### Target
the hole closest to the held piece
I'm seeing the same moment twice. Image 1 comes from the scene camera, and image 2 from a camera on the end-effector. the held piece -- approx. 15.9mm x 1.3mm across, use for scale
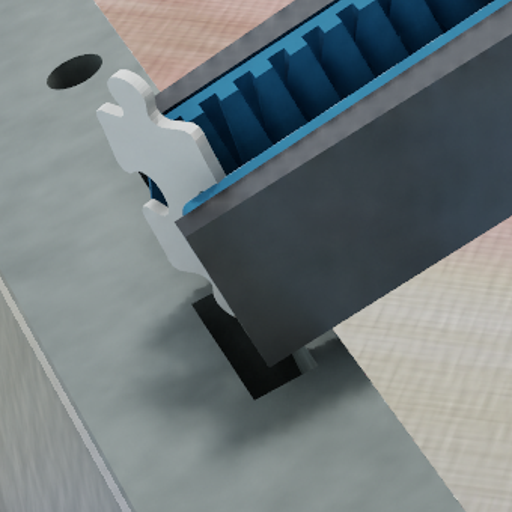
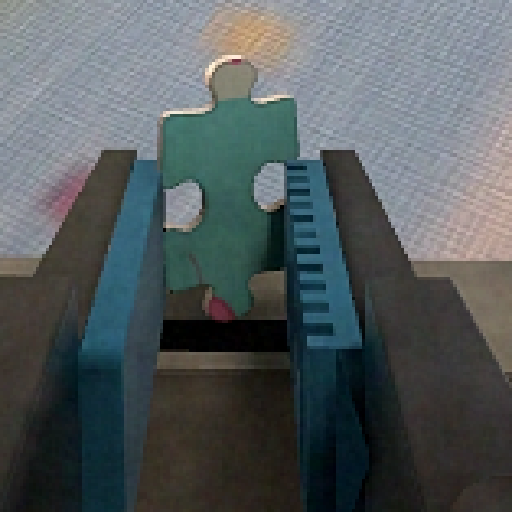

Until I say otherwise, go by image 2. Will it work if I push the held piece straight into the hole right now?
Not yet. Roll the held piece 25° clockwise, as seen from its back end. Then slide it straight in.

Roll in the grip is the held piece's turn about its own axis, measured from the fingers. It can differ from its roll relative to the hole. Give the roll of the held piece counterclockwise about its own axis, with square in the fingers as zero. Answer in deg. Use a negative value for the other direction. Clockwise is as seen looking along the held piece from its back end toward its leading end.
25

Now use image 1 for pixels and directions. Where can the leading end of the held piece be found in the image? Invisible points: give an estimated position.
(244, 315)

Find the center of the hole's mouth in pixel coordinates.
(253, 334)

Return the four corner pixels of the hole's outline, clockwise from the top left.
(191, 304), (252, 271), (318, 365), (254, 400)

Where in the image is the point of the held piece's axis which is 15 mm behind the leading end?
(184, 194)

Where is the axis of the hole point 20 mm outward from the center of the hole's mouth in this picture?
(174, 172)

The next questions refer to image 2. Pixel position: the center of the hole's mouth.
(225, 335)

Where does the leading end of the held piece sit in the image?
(228, 318)

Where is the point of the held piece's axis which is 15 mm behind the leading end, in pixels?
(228, 188)

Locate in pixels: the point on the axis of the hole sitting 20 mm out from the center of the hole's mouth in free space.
(223, 162)

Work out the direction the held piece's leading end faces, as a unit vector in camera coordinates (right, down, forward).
[0.01, 0.97, 0.25]

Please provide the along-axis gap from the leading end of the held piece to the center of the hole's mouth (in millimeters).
2

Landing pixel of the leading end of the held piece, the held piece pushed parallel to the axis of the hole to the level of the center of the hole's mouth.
(228, 335)

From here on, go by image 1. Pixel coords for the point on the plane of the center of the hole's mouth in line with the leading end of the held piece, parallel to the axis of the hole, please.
(252, 332)

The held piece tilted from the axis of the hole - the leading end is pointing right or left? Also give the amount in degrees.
0°
